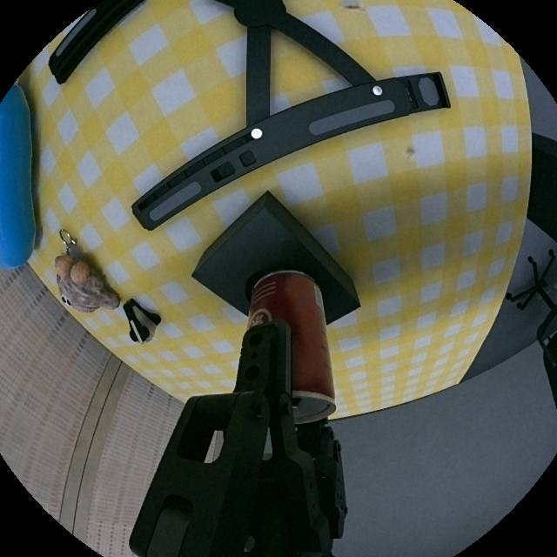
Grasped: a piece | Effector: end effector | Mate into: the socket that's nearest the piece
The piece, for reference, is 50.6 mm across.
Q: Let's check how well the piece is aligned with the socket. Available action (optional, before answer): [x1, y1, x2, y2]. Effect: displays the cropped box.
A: [220, 200, 380, 360]
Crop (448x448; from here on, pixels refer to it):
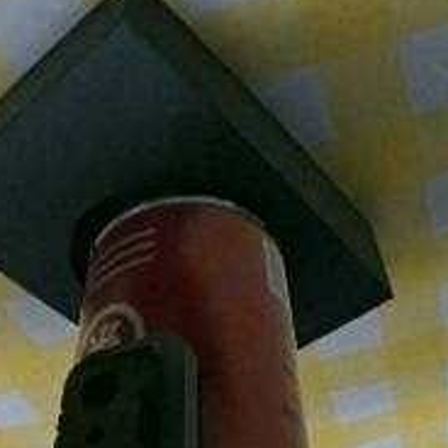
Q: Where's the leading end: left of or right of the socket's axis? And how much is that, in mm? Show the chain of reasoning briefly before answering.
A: Leading end at [186, 268], socket at [158, 259]
Gap along the axis ≈ 12.4 mm
Pushed straight in, it lands at [186, 238]
Its miss has a component of 27.5 px right
Scale that way ≈ 3.56 px/mm
Offset = 27.5 / 3.56 = 7.7 mm
So: 7.7 mm right
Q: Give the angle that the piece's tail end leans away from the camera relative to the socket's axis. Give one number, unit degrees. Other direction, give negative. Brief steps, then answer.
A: If it were straight, the piece would be seen about 44° from end-on
It's seen about 44° from end-on
Its tail end leans 44 - 44 = 0°
So: 0
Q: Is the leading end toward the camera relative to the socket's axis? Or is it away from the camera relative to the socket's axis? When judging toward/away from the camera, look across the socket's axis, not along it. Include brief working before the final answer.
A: Leading end at [186, 268], socket at [158, 259]
Gap along the axis ≈ 12.4 mm
Pushed straight in, it lands at [186, 238]
Its miss has a component of 22.4 px toward the camera
Scale that way ≈ 2.65 px/mm
Offset = 22.4 / 2.65 = 8.5 mm
So: Toward
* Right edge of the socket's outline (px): [247, 262]
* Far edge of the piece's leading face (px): [182, 331]
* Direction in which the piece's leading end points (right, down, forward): [0.03, -0.64, 0.77]
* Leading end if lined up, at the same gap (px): [156, 290]
